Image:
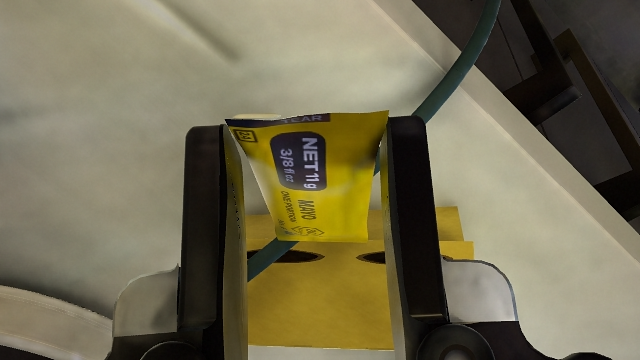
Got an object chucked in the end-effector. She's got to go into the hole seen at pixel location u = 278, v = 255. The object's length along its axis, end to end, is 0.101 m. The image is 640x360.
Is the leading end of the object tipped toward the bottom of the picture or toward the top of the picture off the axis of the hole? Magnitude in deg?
down, 3°
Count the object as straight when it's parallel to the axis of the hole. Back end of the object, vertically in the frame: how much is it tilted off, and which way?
3°, up
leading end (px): (322, 240)
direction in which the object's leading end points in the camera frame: [0.03, 0.32, 0.95]
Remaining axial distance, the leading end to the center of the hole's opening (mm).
Unclear from nearly end-on: roughly 26 to 50 mm. A look from the side would help.
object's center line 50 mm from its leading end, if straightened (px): (297, 205)
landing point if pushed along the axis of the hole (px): (332, 255)
